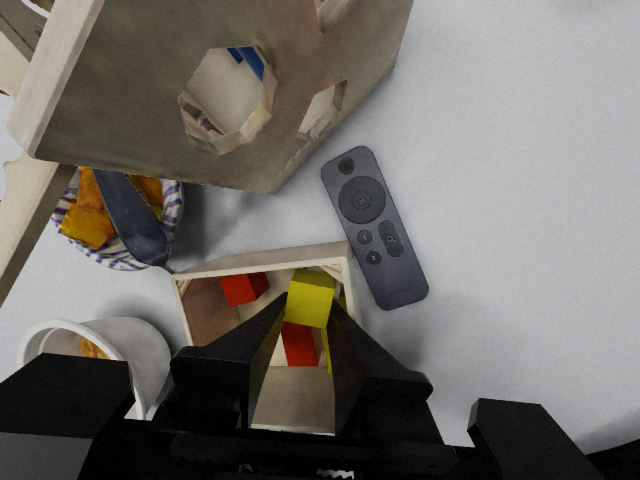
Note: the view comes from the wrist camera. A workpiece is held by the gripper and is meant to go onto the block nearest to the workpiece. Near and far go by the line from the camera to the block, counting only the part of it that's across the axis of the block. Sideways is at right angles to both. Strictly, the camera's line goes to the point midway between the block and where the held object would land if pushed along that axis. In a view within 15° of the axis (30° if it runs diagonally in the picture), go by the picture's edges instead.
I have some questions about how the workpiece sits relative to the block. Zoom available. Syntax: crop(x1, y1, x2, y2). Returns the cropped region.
crop(260, 230, 360, 330)
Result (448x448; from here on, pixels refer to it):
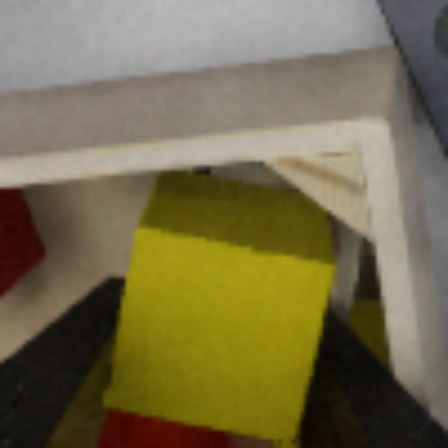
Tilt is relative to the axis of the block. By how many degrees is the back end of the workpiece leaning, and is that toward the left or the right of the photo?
9°, toward the right.
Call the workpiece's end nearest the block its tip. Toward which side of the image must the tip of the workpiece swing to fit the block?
Right
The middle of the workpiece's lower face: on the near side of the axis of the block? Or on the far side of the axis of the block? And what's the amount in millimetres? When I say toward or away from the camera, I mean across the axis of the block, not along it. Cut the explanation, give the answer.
far side, 4.4 mm
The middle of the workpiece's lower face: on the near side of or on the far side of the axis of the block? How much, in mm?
far side, 4.4 mm
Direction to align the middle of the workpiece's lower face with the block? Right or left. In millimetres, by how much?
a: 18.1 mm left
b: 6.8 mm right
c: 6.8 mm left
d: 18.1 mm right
b
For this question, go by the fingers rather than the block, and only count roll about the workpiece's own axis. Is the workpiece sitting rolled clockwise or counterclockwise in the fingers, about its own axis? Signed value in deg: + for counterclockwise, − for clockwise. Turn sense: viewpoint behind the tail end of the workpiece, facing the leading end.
-2
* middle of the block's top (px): (277, 249)
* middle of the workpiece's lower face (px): (229, 258)
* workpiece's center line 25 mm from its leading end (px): (218, 331)
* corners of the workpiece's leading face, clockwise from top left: (162, 164), (327, 197), (293, 348), (133, 317)
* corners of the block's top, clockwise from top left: (209, 152), (376, 190), (343, 344), (184, 303)
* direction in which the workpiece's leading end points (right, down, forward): [0.02, -0.19, 0.98]
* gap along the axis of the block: 3.0 mm
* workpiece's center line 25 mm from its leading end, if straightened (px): (191, 327)
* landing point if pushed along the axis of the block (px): (232, 251)
